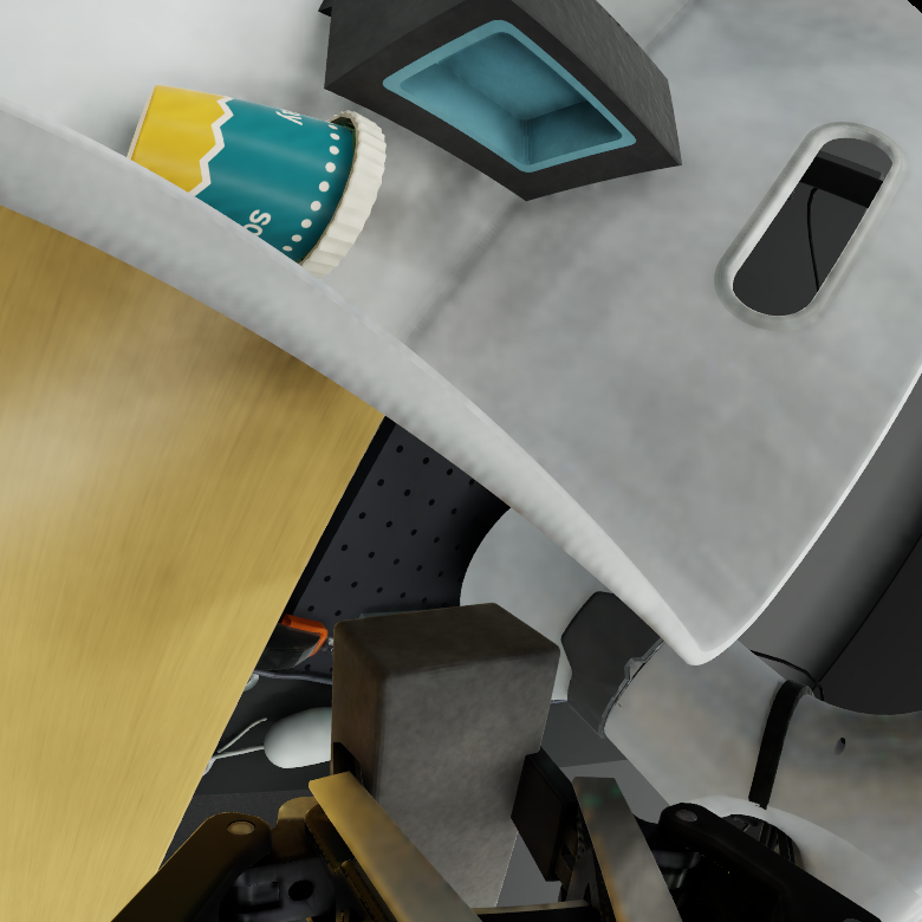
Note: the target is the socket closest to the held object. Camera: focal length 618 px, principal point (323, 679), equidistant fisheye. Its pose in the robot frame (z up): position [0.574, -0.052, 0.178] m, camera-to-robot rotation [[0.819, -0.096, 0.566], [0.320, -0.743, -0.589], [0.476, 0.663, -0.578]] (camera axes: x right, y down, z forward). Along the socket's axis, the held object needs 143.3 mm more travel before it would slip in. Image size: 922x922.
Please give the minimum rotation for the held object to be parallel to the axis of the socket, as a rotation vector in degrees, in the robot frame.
[-10, -5, -9]
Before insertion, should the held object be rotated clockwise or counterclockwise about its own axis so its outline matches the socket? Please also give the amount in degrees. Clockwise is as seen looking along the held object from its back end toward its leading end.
Clockwise, 17 degrees
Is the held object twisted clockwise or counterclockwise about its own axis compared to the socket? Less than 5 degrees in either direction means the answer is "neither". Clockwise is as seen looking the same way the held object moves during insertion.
Counterclockwise
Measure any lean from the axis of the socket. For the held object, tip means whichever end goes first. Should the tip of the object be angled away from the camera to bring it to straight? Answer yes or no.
yes
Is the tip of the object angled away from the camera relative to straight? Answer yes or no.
no
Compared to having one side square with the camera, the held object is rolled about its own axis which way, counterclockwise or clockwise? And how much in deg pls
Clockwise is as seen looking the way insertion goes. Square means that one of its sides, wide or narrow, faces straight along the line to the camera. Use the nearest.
Clockwise, 32 degrees
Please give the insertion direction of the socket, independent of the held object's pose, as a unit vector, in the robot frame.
[0.00, 0.89, -0.46]
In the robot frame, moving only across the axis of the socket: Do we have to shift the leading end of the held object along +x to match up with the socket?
Yes
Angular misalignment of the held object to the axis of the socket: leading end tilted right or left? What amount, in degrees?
Right, 1 degree
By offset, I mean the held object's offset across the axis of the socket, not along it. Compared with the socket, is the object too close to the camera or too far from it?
Too far
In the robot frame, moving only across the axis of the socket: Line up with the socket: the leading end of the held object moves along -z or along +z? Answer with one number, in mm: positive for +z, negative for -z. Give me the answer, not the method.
+11
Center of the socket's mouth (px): (516, 106)
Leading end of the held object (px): (448, 631)
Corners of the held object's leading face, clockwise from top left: (332, 618), (495, 599), (565, 646), (383, 676)
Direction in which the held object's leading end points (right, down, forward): [0.01, -0.88, -0.48]
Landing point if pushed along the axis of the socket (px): (471, 116)
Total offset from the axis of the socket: 13 mm
